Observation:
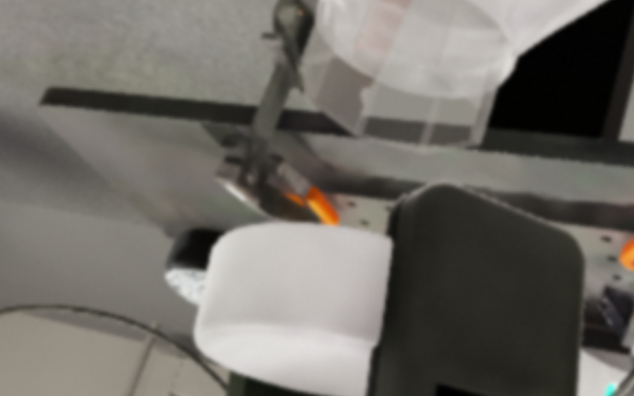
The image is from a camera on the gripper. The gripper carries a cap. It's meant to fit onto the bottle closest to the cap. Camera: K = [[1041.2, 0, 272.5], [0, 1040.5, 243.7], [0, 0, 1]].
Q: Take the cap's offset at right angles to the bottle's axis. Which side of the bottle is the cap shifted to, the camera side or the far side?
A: The far side, 2.7 mm.
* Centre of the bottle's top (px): (393, 102)
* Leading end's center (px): (338, 269)
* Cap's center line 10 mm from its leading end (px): (324, 352)
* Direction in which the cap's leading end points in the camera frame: [0.18, -0.92, 0.33]
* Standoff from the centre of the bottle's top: 21.1 mm
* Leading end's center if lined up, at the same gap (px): (339, 261)
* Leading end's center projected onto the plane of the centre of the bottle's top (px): (391, 113)
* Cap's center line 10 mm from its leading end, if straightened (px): (311, 349)
